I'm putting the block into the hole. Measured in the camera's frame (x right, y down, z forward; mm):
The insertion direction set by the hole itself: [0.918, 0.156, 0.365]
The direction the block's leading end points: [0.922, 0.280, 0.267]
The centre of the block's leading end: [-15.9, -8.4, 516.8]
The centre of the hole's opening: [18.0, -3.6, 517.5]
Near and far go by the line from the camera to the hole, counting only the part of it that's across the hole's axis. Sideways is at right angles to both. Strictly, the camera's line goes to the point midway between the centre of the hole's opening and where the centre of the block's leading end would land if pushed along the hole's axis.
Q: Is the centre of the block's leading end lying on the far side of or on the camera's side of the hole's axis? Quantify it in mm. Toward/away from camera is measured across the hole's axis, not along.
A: far side, 11.8 mm
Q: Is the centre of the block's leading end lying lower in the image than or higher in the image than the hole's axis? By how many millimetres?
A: lower, 1.1 mm
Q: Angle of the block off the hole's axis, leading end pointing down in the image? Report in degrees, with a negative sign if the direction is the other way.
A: 7
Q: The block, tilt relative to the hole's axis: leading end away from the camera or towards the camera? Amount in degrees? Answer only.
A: towards, 6°
